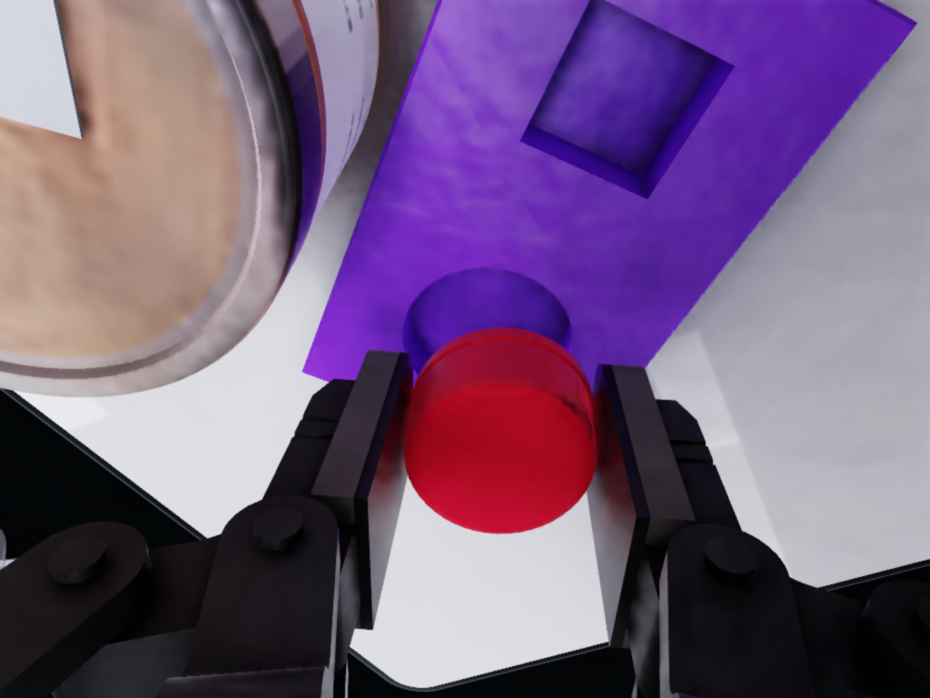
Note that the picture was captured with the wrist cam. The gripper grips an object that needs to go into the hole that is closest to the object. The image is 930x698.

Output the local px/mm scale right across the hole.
5.2
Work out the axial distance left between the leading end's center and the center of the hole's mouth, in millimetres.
20.5 mm
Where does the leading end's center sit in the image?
[501, 408]
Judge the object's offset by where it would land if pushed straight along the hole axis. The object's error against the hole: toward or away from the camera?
Toward
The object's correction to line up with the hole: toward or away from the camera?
Away
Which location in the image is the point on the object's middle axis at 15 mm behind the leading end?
[498, 465]
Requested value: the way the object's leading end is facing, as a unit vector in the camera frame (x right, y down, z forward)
[0.07, -0.49, 0.87]
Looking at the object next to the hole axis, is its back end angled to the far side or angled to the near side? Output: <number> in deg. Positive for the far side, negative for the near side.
-8
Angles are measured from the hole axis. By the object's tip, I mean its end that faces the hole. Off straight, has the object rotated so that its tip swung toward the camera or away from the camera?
Away from the camera
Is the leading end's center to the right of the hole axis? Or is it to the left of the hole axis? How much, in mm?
right, 3.7 mm
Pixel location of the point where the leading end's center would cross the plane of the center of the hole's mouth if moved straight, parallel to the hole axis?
[506, 334]
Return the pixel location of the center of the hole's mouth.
[486, 341]
